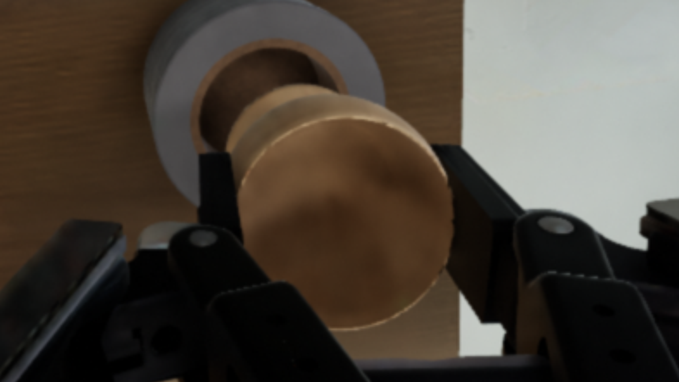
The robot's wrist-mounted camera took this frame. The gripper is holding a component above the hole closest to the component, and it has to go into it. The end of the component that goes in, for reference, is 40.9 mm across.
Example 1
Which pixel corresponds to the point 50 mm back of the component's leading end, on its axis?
[335, 213]
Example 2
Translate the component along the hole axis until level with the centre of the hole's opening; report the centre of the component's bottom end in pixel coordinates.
[270, 119]
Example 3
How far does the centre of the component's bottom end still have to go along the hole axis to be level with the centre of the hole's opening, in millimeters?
34.3 mm
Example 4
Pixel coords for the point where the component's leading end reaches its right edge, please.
[372, 155]
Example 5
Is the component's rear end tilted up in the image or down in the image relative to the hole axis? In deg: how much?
up, 7 deg
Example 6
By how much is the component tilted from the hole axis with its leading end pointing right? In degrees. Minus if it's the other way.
7
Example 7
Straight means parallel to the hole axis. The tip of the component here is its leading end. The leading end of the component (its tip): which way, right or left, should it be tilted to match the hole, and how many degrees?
Left, 7°
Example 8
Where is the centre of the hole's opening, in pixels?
[271, 118]
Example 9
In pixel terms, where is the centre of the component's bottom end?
[298, 156]
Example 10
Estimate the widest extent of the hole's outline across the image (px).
146 px
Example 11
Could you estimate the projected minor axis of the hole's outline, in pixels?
135 px
